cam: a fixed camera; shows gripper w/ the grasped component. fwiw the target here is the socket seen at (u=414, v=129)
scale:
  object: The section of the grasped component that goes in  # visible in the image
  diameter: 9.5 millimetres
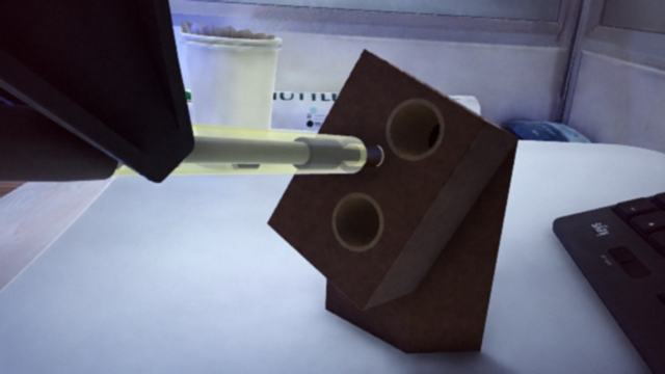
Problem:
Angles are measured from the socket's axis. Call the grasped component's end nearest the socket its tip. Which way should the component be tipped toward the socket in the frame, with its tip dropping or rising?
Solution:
dropping
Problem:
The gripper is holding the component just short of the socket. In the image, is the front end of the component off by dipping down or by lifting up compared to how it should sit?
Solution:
up
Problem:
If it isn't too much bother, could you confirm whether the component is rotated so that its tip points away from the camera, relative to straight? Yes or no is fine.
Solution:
No
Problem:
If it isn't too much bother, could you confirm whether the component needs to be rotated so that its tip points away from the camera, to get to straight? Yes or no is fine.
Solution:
Yes
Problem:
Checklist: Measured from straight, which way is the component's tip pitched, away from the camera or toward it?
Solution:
The tip is pitched 5° toward the camera.
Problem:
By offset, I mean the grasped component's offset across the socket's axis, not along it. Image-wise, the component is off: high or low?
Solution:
Low
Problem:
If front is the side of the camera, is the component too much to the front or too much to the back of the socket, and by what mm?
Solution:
Too much to the back, 8.8 mm.
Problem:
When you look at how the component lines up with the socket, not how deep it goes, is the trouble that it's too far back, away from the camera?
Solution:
Yes
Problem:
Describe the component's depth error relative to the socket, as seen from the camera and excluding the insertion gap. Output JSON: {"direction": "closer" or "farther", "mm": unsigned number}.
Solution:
{"direction": "farther", "mm": 8.8}
